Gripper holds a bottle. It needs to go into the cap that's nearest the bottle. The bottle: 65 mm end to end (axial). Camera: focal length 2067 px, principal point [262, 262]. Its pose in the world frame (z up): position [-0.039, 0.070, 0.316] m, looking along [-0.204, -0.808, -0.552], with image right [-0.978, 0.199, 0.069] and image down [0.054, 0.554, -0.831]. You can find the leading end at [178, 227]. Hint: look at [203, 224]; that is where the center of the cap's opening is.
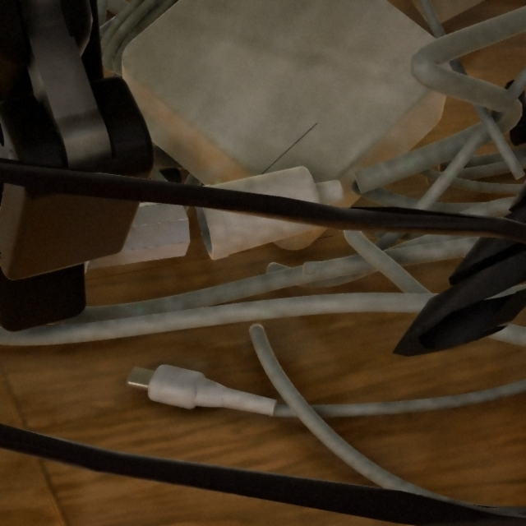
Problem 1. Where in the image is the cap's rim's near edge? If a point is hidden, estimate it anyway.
[207, 223]
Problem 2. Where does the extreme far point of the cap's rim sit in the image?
[199, 225]
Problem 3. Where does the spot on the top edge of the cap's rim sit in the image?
[195, 193]
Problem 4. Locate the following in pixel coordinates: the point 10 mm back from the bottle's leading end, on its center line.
[142, 232]
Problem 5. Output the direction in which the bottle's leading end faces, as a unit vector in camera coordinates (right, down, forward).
[0.91, -0.13, 0.40]
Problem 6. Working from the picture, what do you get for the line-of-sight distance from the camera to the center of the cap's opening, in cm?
54.0 cm
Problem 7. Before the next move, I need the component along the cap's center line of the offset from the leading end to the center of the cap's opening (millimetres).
7.9 mm
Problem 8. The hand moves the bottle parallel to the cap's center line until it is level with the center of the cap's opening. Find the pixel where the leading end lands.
[208, 219]
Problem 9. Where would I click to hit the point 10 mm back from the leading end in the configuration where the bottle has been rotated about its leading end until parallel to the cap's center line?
[140, 236]
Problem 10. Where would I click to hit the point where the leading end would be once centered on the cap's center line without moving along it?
[174, 231]
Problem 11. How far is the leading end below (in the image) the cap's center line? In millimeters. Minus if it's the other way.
-0.9
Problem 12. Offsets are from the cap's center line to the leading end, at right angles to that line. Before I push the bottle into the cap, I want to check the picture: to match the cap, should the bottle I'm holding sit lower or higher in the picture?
lower
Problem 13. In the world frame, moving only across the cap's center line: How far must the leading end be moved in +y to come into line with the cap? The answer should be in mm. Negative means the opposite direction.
-9.7
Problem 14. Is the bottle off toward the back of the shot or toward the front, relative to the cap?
Toward the front
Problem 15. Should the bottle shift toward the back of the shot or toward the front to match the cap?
Toward the back
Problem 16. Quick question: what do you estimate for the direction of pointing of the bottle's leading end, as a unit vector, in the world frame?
[-0.97, -0.22, -0.05]
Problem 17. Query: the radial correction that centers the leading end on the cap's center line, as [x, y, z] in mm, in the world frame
[-0.8, -9.7, -7.7]
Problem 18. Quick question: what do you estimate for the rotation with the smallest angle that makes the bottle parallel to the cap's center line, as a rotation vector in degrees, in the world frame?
[-3, 14, -9]
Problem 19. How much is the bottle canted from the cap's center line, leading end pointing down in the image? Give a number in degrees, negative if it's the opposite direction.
6
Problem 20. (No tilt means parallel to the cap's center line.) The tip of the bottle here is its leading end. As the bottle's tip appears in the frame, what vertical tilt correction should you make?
Tip tilted up
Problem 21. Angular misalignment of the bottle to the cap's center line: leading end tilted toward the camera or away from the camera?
Away
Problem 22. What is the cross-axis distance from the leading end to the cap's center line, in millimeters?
12.5 mm
